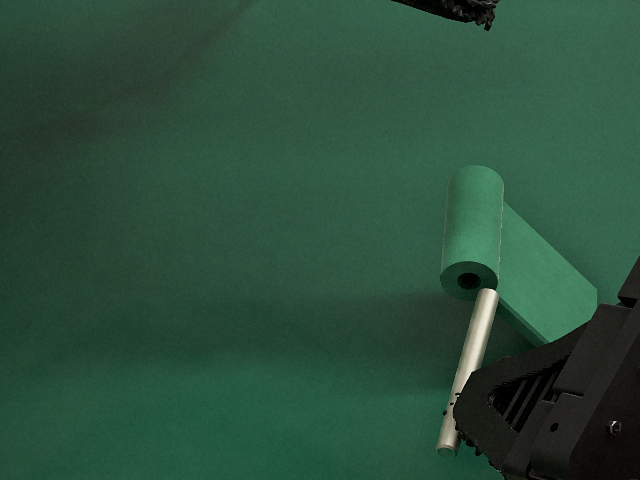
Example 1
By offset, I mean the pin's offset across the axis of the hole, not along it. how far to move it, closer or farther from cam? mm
farther, 2 mm
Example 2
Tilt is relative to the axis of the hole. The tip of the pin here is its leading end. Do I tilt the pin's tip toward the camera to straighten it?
No.
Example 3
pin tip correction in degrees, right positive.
-9
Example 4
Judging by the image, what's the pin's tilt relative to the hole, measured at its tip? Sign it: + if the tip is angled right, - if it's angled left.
9°
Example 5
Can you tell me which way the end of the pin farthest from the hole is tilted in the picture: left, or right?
Left
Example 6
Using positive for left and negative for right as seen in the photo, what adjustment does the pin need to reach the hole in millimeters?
+6 mm
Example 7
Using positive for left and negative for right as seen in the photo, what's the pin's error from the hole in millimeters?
-6 mm
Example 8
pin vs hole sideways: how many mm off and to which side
6 mm, right
